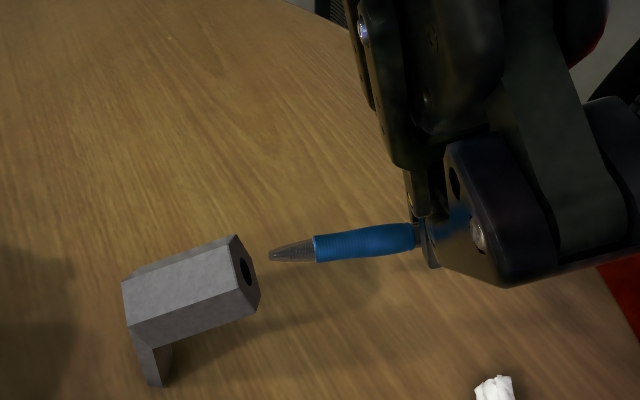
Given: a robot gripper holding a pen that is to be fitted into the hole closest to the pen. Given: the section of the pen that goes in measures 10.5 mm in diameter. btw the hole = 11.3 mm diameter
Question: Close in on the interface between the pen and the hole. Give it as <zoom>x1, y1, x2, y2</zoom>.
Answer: <zoom>170, 100, 380, 310</zoom>
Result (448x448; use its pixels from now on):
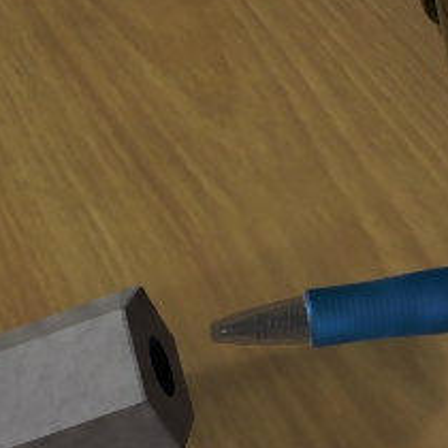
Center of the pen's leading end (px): x=209, y=332
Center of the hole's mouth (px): x=161, y=366
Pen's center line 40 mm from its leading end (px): x=439, y=302
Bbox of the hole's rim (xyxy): [148, 335, 174, 397]
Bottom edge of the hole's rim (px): x=172, y=397
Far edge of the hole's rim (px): x=169, y=363
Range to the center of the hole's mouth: 16.5 cm
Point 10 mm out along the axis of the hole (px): x=215, y=347
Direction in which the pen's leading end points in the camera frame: [-0.99, 0.12, -0.10]
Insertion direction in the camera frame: [-0.94, 0.34, 0.05]
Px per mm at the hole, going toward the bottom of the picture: 5.7
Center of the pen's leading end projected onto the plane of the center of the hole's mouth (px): x=150, y=353

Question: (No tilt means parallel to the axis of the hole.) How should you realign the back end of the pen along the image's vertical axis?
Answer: Tilt it up

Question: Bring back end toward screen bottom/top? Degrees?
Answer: Toward screen top, 12°

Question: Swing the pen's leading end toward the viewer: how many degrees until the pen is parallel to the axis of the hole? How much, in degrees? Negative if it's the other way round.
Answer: -10

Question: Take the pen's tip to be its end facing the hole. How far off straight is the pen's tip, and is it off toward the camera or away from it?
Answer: 10°, toward the camera

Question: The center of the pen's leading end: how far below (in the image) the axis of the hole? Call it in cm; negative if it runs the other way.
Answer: -0.27

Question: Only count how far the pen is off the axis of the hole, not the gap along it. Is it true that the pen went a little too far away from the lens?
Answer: No
